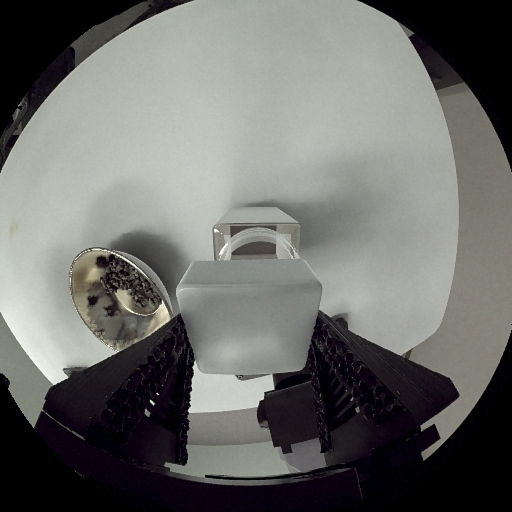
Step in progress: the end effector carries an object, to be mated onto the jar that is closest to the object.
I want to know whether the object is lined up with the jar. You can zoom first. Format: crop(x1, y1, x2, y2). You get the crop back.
crop(180, 200, 340, 360)
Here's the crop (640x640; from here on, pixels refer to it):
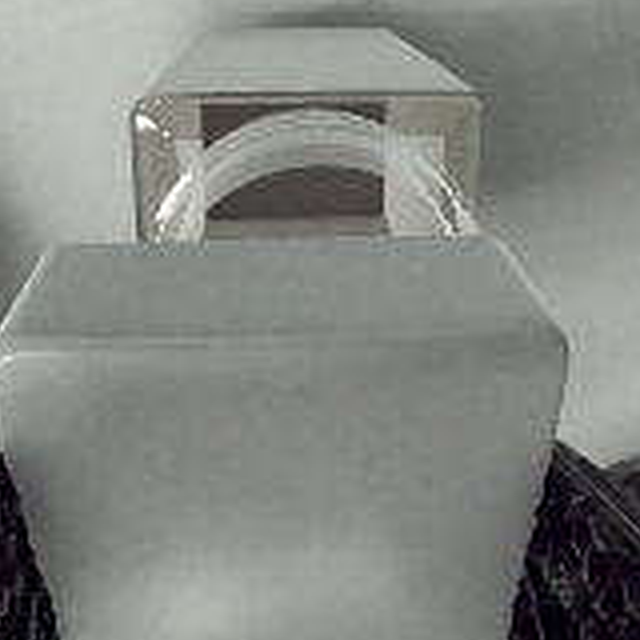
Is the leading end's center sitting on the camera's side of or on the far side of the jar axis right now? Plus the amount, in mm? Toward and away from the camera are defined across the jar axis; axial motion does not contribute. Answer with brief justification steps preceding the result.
Leading end at (278, 435), jar at (320, 318)
Gap along the axis ≈ 12.2 mm
Pushed straight on, it lands at (277, 389)
Its miss has a component of 67.7 px away from the camera
Scale that way ≈ 5.83 px/mm
Offset = 67.7 / 5.83 = 11.6 mm
So: Far side, 11.6 mm
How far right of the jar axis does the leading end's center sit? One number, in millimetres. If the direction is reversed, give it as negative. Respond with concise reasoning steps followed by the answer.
Leading end at (278, 435), jar at (320, 318)
Gap along the axis ≈ 12.2 mm
Pushed straight on, it lands at (277, 389)
Its miss has a component of 47.9 px left
Scale that way ≈ 6.75 px/mm
Offset = 47.9 / 6.75 = 7.1 mm
So: -7.1
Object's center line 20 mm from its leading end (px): (282, 537)
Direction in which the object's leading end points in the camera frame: [-0.05, -0.37, 0.93]
